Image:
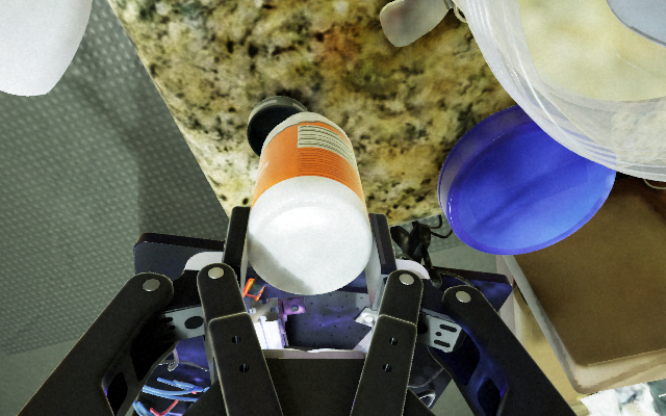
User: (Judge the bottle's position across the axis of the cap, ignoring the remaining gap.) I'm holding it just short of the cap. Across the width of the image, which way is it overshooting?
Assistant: To the right.

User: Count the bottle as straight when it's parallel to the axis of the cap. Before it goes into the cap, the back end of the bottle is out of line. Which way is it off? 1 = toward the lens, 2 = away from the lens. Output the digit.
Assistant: 1

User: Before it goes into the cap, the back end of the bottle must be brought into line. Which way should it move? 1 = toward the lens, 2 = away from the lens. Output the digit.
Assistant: 2

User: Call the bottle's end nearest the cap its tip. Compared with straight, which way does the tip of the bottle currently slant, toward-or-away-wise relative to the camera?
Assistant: Away from the camera
